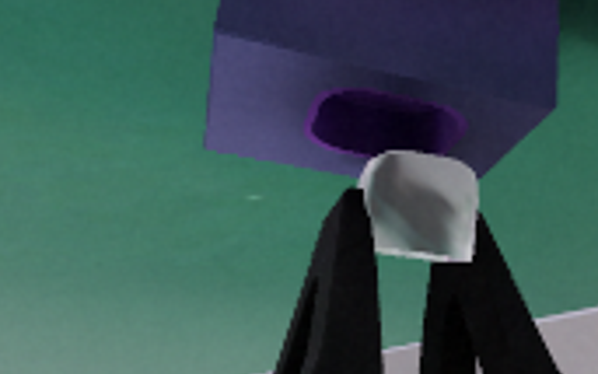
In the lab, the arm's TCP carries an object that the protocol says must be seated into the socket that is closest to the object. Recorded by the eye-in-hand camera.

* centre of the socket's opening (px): (383, 129)
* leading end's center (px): (421, 160)
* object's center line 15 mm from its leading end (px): (409, 245)
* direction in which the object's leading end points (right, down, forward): [0.13, -0.98, 0.16]
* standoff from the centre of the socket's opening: 2.4 mm
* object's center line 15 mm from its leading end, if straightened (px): (414, 242)
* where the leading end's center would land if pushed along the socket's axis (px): (422, 148)
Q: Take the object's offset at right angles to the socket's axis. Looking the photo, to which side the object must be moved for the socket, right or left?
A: Left
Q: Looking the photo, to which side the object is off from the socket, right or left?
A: Right
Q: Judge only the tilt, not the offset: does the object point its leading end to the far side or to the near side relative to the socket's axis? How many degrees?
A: near side, 13°
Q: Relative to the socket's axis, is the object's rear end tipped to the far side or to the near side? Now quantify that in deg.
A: far side, 13°
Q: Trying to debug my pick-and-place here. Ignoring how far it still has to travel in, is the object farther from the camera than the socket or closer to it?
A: Farther
